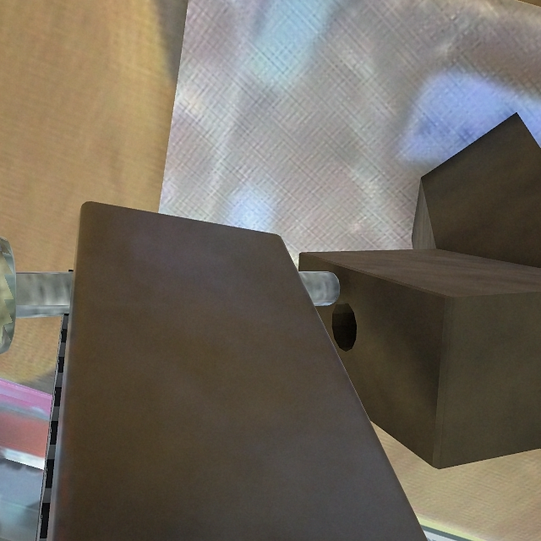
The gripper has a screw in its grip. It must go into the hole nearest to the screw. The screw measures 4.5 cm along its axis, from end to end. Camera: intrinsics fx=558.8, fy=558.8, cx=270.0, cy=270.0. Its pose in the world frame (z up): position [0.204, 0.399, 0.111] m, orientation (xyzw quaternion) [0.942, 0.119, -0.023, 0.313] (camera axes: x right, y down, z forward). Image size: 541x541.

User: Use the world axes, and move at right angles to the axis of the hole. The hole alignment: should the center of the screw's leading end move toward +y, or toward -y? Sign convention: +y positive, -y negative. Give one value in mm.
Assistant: -4

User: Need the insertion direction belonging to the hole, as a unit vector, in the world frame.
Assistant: [0.90, 0.00, -0.43]

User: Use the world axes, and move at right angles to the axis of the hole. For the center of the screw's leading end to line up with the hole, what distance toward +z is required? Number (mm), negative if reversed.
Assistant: 3

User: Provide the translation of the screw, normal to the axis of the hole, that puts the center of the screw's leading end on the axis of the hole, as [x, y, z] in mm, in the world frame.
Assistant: [1.5, -4.3, 3.1]

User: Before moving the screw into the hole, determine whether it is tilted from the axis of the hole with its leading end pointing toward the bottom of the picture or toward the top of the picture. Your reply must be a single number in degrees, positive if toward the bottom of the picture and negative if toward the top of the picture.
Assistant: 1

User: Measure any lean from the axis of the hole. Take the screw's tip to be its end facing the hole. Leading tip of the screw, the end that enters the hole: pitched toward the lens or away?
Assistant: Away

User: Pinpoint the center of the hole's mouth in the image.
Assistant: (343, 326)

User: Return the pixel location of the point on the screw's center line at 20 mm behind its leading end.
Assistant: (201, 290)

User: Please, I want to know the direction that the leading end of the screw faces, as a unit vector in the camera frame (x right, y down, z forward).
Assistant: [0.85, 0.00, 0.53]

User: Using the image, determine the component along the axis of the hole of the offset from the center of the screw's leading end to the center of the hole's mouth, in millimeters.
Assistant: 2 mm

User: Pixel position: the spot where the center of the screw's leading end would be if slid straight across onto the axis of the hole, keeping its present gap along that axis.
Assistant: (332, 326)

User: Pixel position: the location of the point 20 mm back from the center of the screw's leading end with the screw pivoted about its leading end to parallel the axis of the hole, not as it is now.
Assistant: (192, 295)

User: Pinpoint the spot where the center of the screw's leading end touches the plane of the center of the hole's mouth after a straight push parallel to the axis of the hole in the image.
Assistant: (342, 287)
